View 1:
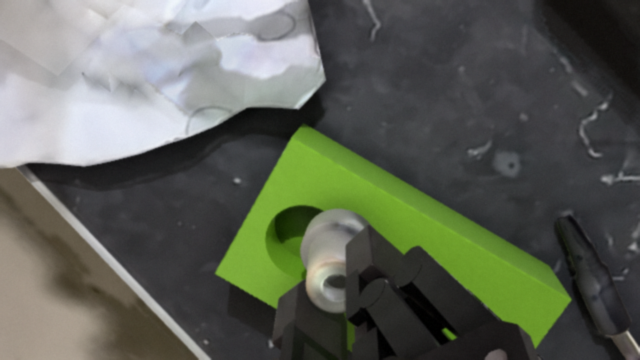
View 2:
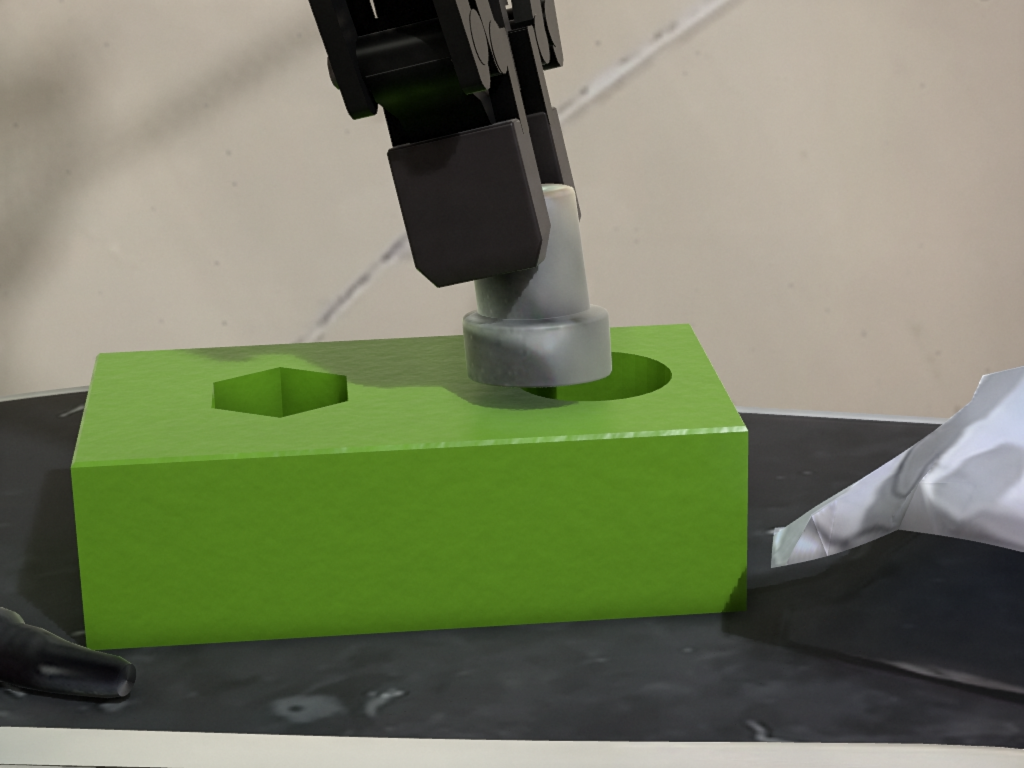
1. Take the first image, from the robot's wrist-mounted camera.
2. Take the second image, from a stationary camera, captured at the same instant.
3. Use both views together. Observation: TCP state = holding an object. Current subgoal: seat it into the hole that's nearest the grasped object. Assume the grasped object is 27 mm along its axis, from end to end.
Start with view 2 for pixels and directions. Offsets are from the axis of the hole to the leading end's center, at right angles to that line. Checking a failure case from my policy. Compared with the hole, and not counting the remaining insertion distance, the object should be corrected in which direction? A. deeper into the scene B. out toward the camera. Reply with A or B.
A

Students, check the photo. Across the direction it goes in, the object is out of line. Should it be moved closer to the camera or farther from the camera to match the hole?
Farther

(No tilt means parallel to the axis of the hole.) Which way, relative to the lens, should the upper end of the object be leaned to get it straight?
Toward the lens

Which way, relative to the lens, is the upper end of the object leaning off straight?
Away from the lens

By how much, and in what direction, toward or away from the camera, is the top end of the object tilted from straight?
8° away from the camera

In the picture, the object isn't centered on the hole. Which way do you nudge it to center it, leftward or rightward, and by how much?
Rightward, 7.5 mm

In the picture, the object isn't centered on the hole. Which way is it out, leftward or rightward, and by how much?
Leftward, 7.5 mm
